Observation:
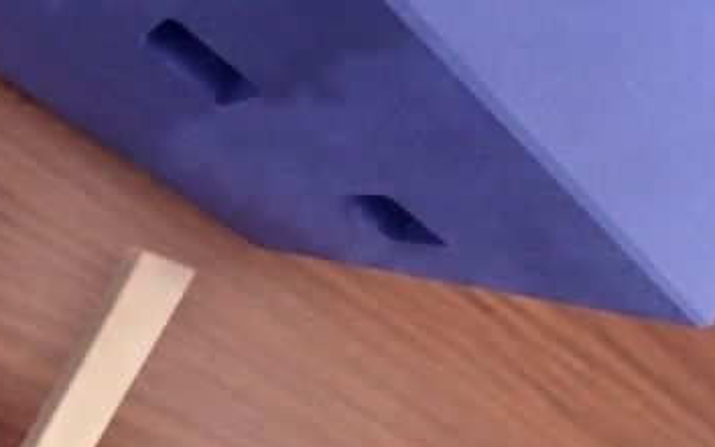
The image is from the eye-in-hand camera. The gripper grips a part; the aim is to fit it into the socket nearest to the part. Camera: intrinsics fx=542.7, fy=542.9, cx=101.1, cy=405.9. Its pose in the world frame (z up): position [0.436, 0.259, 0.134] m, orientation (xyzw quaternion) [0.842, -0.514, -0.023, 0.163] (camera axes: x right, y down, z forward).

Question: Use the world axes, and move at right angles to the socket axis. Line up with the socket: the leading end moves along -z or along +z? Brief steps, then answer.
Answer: Move right ≈ -7.0 mm, along [-0.01, -0.98, 0.18]
Move farther from the camera ≈ -4.8 mm, along [0.00, -0.18, -0.98]
z: -7.0 × 0.18 + -4.8 × -0.98 = 3.4 mm
Final answer: +z
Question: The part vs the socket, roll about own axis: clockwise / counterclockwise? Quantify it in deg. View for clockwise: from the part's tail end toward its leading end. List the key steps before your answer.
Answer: Across its leading end, its midline runs from (142, 239) to (188, 268)
Matched to the socket, that would run from (142, 239) to (189, 268)
So it's rolled about 1° clockwise
Final answer: 1 deg clockwise
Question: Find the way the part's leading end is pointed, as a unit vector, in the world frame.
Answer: [1.00, -0.01, -0.03]
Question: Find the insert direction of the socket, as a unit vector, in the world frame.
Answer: [1.00, -0.01, 0.00]
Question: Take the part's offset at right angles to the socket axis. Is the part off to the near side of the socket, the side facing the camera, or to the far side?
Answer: far
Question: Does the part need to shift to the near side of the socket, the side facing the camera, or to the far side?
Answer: near
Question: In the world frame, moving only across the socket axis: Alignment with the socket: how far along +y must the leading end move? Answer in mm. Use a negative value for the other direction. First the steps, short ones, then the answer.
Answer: Move right ≈ -7.0 mm, along [-0.01, -0.98, 0.18]
Move farther from the camera ≈ -4.8 mm, along [0.00, -0.18, -0.98]
y: -7.0 × -0.98 + -4.8 × -0.18 = 7.7 mm
Final answer: 7.7
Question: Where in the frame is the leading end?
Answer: (166, 253)
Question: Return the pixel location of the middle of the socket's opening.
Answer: (198, 67)
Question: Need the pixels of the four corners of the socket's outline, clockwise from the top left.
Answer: (136, 42), (170, 15), (265, 93), (220, 107)
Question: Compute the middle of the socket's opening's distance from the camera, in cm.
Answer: 7.1 cm
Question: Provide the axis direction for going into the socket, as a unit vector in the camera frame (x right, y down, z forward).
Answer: [0.48, -0.85, -0.20]
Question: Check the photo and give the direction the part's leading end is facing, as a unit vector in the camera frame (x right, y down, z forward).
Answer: [0.47, -0.86, -0.17]
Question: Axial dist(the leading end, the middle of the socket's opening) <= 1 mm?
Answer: no
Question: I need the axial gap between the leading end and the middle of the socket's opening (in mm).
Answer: 18.2
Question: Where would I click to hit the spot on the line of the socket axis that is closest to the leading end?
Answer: (117, 221)
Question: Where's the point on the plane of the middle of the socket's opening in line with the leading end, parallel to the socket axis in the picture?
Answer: (243, 113)
